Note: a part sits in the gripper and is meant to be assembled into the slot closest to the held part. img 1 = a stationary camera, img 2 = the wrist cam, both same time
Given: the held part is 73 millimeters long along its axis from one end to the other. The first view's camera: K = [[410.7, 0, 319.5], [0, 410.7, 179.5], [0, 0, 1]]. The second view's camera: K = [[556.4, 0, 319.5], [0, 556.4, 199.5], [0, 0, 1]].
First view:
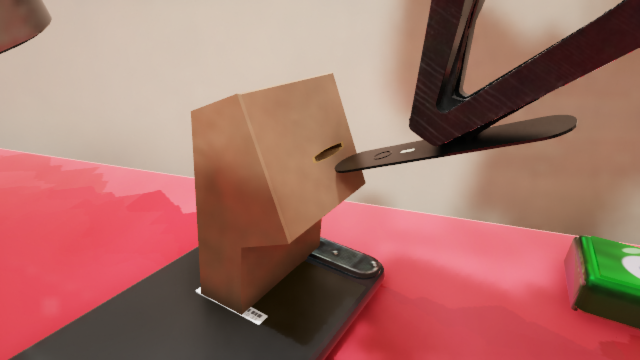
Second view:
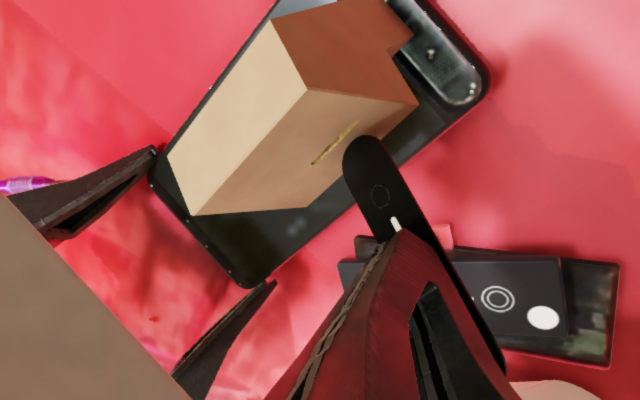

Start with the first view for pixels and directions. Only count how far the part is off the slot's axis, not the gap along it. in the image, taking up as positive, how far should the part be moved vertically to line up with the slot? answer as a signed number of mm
+5.0 mm
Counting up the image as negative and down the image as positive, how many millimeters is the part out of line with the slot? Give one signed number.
+5.0 mm
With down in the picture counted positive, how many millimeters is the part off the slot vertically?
5.0 mm
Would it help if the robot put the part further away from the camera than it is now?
No
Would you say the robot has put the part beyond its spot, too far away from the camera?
Yes
